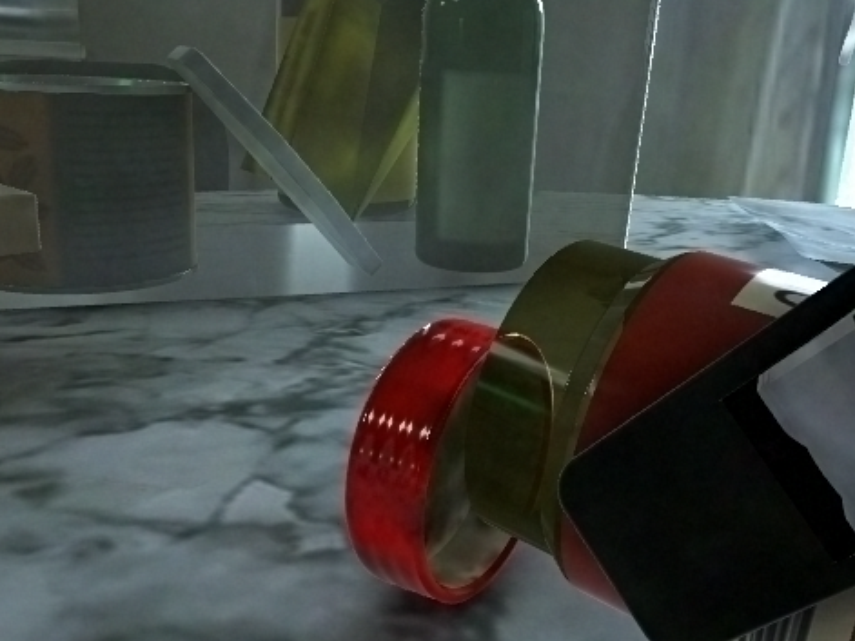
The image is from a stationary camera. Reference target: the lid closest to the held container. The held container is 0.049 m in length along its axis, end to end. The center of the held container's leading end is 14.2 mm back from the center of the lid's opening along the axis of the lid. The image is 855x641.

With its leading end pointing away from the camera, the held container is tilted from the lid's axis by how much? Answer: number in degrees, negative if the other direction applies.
1

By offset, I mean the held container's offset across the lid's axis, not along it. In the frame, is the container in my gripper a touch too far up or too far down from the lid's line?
up

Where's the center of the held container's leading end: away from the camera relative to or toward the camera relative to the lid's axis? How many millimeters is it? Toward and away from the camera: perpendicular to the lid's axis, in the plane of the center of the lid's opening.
toward, 19 mm

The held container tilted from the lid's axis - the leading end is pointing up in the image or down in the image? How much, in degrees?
up, 6 deg
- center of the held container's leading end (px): (551,386)
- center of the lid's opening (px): (493,469)
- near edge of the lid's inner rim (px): (432,459)
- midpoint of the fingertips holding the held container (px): (696,490)
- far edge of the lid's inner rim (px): (541,477)
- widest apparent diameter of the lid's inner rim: 259 px
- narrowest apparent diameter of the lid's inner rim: 108 px
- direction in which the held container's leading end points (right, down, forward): [-0.80, -0.29, 0.52]
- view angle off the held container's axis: 66 deg
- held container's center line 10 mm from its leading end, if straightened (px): (622,403)
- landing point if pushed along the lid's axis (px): (461,364)
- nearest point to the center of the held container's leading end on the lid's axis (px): (575,493)
